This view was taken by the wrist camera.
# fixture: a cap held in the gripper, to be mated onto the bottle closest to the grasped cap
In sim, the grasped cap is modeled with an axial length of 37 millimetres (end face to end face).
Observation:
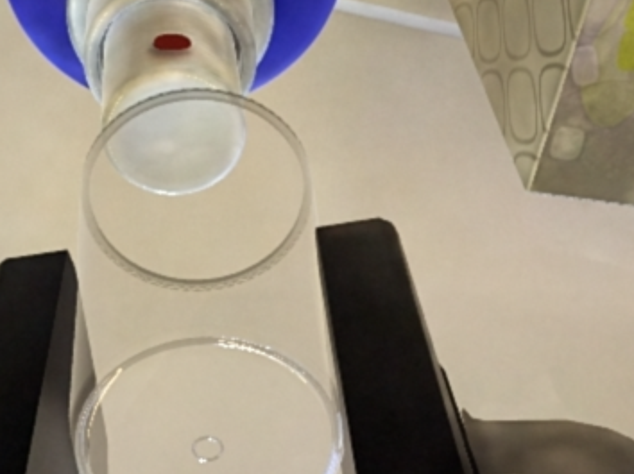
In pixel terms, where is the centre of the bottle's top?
(173, 136)
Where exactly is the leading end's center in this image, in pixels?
(196, 190)
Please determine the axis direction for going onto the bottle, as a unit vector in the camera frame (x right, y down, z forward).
[0.00, -0.44, 0.90]
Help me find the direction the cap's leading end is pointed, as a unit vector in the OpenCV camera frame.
[-0.01, -0.44, 0.90]
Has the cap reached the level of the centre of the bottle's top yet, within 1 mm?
no
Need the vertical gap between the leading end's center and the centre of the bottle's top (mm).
15
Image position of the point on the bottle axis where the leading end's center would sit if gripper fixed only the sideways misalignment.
(173, 208)
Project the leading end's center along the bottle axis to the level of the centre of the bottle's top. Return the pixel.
(194, 119)
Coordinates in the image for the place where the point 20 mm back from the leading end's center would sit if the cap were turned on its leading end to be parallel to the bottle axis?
(199, 313)
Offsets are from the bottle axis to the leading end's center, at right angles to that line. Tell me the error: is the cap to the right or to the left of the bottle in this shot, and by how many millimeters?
To the right, 2 millimeters
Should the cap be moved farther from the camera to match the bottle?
Yes
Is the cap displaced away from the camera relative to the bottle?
No
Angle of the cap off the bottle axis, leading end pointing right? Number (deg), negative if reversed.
-1
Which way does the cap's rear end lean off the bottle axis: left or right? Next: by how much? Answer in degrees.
1° right
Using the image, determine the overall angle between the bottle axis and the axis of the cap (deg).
1
